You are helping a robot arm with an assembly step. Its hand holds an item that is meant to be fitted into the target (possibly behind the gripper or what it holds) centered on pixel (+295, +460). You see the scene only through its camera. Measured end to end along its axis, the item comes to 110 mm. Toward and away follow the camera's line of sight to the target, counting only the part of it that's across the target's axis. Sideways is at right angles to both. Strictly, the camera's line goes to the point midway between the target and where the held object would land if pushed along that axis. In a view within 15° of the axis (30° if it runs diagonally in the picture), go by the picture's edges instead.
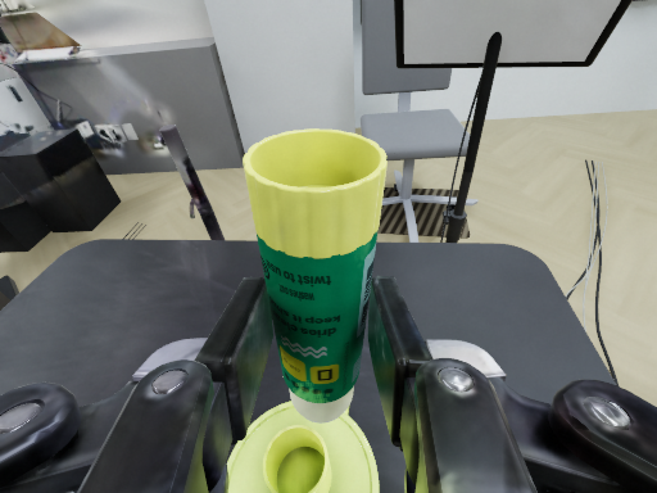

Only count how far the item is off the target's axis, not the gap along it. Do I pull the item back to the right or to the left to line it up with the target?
left
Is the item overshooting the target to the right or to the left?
right
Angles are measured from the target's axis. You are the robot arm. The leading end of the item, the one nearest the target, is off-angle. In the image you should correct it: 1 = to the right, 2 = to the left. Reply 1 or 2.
1
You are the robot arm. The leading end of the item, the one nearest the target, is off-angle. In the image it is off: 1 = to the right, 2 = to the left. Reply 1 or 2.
2
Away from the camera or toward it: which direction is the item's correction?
Toward the camera.
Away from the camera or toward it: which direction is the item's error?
Away from the camera.
